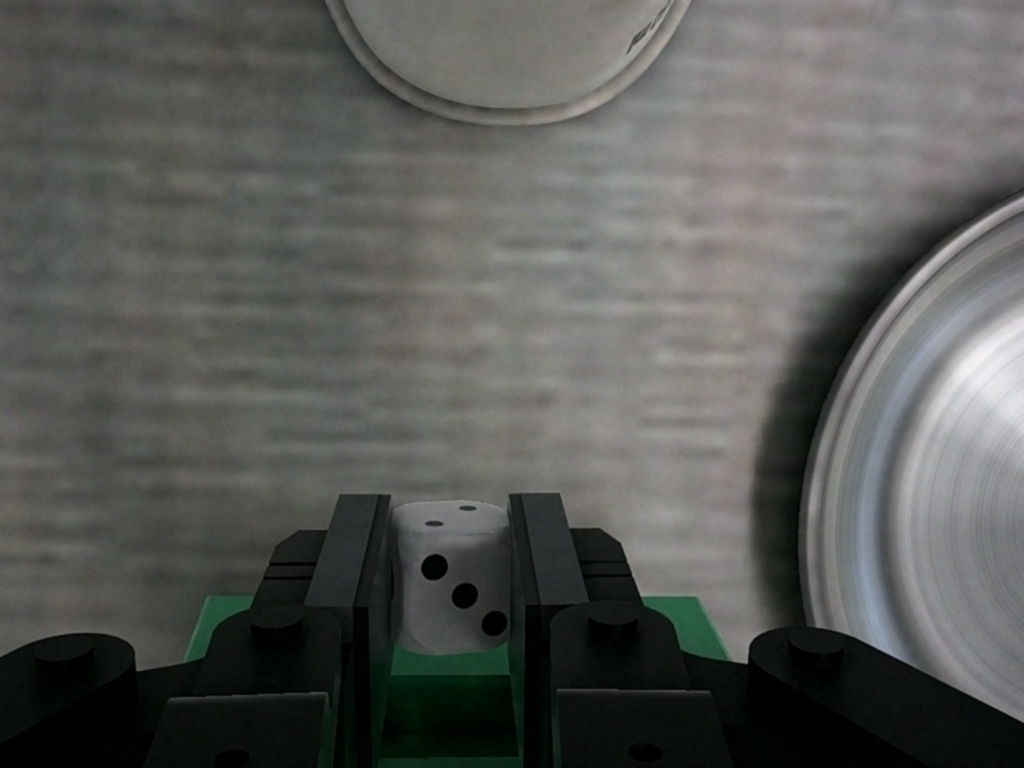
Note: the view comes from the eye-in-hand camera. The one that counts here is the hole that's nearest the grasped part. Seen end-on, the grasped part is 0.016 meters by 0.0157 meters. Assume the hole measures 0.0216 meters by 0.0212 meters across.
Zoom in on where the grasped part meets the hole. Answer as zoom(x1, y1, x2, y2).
zoom(180, 368, 580, 768)
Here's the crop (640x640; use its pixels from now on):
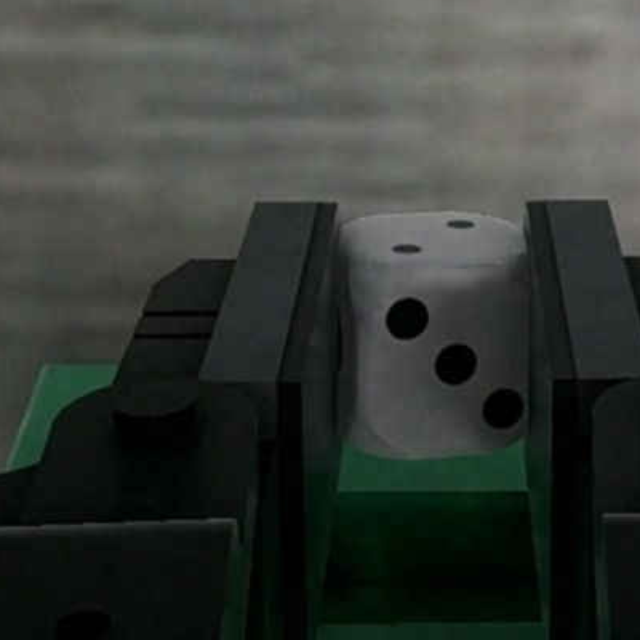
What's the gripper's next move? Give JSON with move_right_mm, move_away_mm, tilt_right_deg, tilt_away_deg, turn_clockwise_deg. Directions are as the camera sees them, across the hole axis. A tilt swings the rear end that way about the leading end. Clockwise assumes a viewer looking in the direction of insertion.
{"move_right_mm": 0.4, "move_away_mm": 0.6, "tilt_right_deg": 0, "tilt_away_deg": -4, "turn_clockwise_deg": 12}
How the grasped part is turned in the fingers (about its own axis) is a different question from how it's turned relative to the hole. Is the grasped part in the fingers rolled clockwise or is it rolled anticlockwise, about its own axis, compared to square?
anticlockwise
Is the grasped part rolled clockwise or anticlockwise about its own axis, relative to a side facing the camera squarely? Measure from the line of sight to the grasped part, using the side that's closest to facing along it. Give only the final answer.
anticlockwise
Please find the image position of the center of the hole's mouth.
(430,552)
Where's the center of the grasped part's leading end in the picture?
(429,423)
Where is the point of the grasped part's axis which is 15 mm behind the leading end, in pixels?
(434,248)
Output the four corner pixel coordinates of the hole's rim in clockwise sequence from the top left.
(305,491), (546,490), (569,621), (296,624)
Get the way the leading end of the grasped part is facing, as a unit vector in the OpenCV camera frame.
[-0.04, 0.98, 0.18]
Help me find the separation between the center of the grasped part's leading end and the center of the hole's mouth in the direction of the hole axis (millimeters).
12.2 mm
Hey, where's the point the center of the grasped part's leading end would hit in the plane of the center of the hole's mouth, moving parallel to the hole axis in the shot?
(425,556)
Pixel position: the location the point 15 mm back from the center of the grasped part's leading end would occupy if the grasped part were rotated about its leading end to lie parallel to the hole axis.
(434,253)
